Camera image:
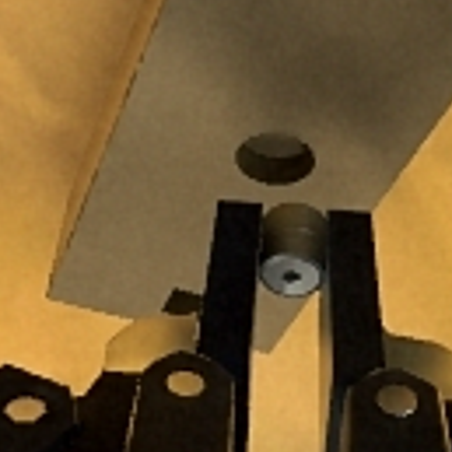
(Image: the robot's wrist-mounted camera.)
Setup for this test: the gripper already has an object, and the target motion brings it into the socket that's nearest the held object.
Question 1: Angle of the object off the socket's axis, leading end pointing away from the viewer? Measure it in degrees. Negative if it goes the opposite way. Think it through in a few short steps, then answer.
If it were straight, the object would be seen about 53° from end-on
It's seen about 47° from end-on
Its rear end leans 53 - 47 = 6° toward the viewer, so its leading end points away from the viewer
Final answer: 6

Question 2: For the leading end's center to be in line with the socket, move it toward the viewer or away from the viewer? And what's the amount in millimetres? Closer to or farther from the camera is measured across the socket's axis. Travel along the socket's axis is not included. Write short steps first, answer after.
Leading end at (294, 224), socket at (275, 160)
Gap along the axis ≈ 18.4 mm
Pushed straight in, it lands at (299, 137)
Its miss has a component of 24.3 px toward the viewer
Scale that way ≈ 3.81 px/mm
Offset = 24.3 / 3.81 = 6.4 mm
Final answer: away, 6.4 mm

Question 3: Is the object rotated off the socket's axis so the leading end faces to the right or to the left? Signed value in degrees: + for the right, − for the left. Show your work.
Leading end at (294, 224)
10 mm back along its center line: (292, 272)
If it were straight, that would be at (292, 276)
The difference has a component of 0.4 px to the left
At about 6.6 px/mm, that's 0.4 / 6.6 = 0.1 mm
Its rear end leans asin(0.1 / 10) = 1° that way, so its leading end points to the right
Final answer: 1

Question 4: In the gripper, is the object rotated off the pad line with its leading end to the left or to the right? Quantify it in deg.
0 deg
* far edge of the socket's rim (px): (274, 185)
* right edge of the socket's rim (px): (315, 162)
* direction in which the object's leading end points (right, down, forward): [0.09, -0.66, 0.75]
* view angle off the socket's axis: 50 deg
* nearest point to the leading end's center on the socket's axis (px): (269, 246)
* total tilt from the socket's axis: 6 deg
